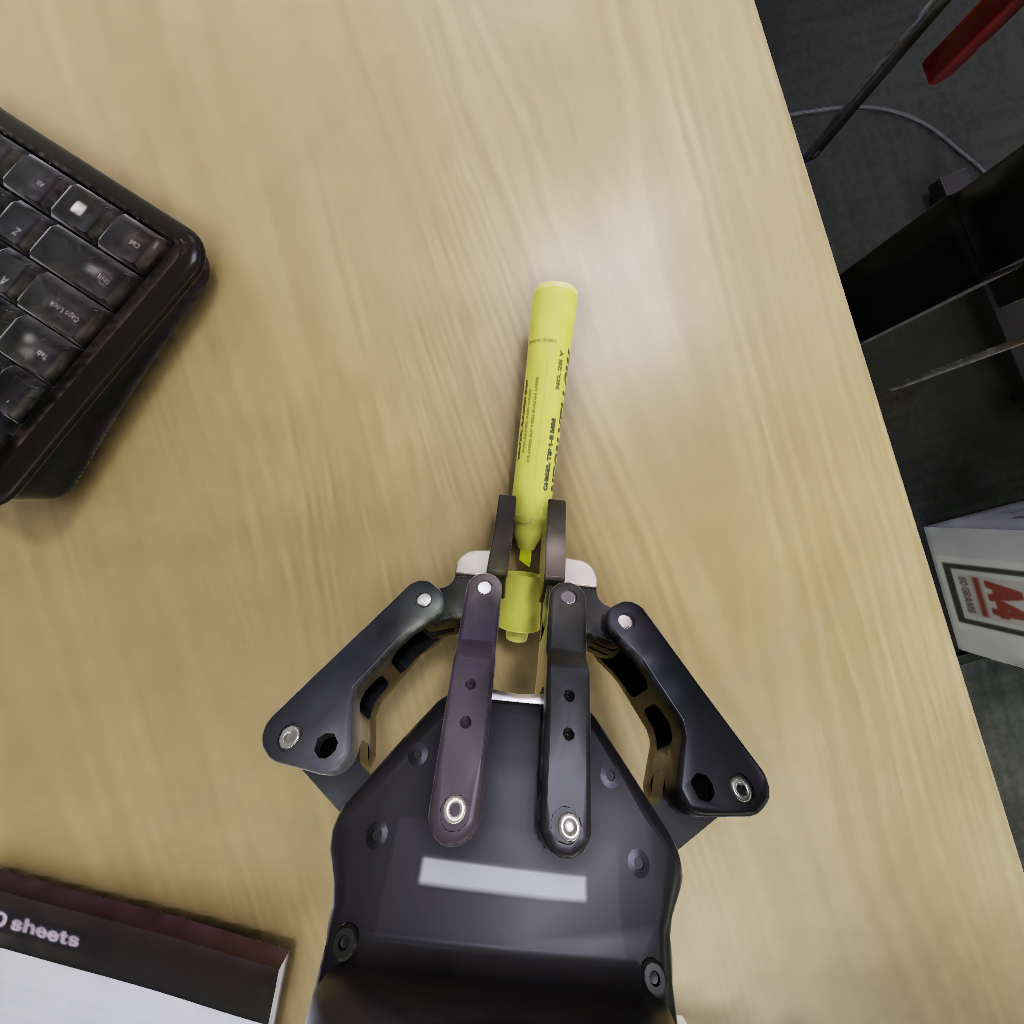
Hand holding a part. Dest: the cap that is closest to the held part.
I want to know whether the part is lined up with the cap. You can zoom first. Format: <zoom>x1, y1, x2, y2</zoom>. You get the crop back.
<zoom>460, 490, 560, 590</zoom>
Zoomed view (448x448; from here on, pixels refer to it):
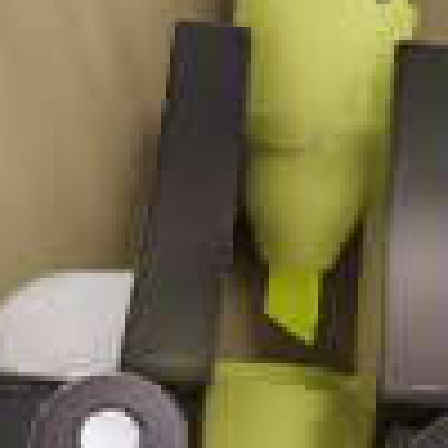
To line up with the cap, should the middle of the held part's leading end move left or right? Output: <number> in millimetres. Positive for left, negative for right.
1
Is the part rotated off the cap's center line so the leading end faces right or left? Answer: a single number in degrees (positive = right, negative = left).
0
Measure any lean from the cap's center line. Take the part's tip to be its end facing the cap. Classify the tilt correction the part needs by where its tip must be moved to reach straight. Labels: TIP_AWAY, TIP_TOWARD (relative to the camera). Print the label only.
TIP_TOWARD
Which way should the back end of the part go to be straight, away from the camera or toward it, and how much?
Away from the camera, 8 degrees.
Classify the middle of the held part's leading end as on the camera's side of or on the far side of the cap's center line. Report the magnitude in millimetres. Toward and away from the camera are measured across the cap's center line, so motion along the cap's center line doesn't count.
Can't tell exactly from this view: somewhere between 3 mm to the camera's side and 10 mm to the far side. A closer look or another angle would help.
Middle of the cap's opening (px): (286, 375)
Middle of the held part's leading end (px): (297, 340)
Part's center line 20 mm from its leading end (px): (320, 136)
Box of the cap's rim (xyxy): [218, 362, 354, 389]
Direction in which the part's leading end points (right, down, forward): [-0.11, 0.99, 0.12]
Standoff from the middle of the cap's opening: 3 mm
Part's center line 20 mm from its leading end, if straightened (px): (320, 134)
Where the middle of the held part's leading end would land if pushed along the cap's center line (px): (293, 371)
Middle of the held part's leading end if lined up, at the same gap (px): (290, 343)
